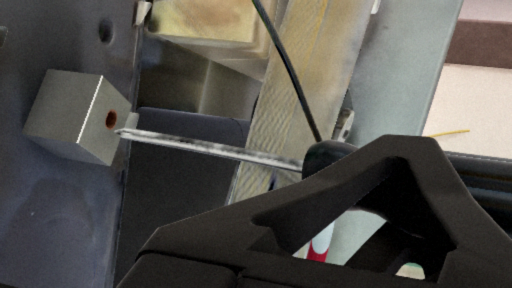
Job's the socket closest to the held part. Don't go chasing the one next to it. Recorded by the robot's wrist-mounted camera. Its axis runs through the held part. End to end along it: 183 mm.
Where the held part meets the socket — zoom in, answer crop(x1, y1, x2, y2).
crop(70, 60, 200, 190)
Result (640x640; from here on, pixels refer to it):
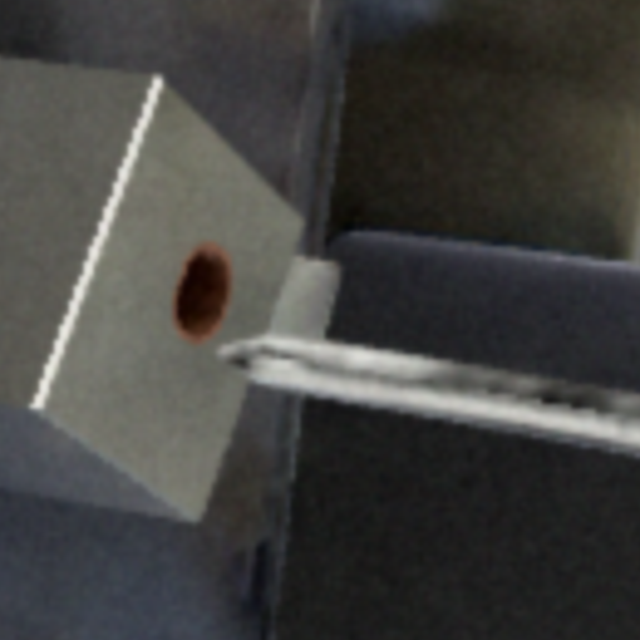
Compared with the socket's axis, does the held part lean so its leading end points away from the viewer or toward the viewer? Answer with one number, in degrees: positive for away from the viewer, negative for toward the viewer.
15
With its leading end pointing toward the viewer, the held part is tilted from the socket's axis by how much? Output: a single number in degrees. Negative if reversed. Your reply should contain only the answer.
-15
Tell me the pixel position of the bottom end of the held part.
(221, 351)
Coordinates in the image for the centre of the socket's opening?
(203, 293)
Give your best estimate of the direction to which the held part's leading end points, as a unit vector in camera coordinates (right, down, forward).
[-0.84, -0.13, 0.53]
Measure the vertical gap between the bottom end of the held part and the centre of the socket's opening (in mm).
2.9 mm
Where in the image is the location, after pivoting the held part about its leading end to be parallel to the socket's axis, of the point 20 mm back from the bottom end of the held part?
(443, 386)
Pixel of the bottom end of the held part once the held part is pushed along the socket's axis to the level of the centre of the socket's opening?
(190, 346)
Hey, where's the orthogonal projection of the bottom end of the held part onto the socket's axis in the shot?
(234, 298)
